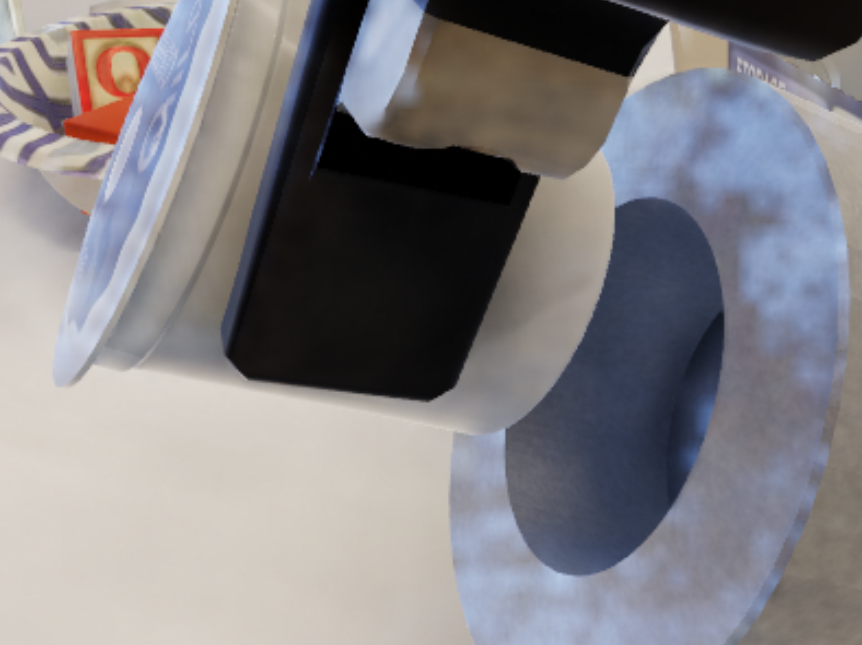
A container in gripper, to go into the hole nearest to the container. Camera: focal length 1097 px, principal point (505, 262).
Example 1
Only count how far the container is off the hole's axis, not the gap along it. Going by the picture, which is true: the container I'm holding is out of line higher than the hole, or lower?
higher

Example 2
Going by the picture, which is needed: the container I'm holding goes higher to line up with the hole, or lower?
lower

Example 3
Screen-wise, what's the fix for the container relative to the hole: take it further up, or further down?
Take it further down on the screen.

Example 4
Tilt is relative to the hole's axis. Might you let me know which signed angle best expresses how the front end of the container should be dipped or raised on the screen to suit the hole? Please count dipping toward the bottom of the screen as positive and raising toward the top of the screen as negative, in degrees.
-3°

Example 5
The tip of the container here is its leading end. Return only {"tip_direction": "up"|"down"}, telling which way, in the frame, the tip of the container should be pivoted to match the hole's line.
{"tip_direction": "up"}
